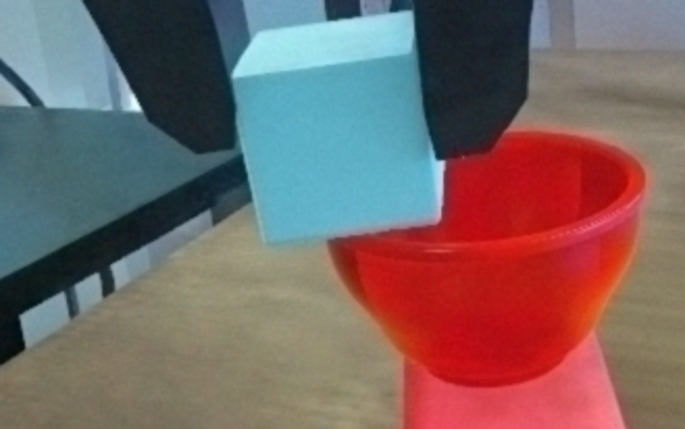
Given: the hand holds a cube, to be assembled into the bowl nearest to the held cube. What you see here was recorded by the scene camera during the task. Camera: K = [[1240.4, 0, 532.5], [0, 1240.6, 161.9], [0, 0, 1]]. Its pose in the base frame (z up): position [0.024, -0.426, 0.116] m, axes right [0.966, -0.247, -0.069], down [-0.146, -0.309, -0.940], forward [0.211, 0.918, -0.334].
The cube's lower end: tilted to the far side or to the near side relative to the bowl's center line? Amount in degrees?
0°

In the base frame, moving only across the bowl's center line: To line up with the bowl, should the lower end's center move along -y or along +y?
+y

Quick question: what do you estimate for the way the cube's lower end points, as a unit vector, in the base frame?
[0.06, 0.00, -1.00]

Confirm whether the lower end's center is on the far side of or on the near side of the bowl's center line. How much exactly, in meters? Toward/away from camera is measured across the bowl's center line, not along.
0.0058 m to the near side

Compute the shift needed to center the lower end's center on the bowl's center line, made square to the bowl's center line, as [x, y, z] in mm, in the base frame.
[17.4, 3.6, 0.0]

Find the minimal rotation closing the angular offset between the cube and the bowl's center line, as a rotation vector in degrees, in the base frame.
[0, 3, 0]

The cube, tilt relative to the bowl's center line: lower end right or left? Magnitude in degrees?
3° right

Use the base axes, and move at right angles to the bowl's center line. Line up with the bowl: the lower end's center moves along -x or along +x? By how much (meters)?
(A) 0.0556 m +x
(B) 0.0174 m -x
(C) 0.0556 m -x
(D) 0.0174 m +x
D

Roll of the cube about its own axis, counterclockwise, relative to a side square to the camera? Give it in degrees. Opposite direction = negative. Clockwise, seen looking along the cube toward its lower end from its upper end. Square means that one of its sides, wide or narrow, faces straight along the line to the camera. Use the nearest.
-9

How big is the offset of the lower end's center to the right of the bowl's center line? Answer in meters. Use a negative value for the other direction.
-0.0168

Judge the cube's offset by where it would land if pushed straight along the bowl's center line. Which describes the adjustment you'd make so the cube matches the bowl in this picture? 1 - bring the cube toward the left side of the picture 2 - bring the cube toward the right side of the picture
2
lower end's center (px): (360, 203)
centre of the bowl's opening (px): (480, 182)
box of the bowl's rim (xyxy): [330, 135, 628, 242]
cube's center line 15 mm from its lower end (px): (340, 99)
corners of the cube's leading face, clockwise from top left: (288, 184), (445, 162), (441, 226), (263, 250)
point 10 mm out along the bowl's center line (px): (474, 115)
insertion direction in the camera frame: [0.07, 0.94, 0.33]
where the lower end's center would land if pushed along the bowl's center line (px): (361, 210)
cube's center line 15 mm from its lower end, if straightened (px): (347, 98)
